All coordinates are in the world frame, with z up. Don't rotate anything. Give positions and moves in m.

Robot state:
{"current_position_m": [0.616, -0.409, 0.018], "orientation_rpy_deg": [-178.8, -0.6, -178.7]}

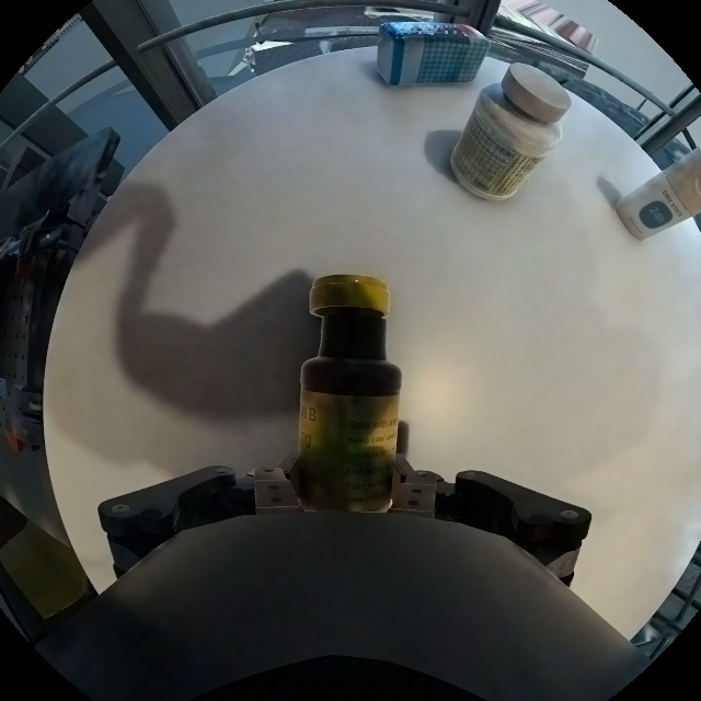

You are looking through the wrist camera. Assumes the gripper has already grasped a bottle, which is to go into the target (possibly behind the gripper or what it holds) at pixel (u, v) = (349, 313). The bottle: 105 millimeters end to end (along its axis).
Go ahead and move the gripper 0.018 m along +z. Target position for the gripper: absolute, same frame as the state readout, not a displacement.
[0.616, -0.409, 0.036]

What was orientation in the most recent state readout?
[-178.8, -0.6, -178.7]
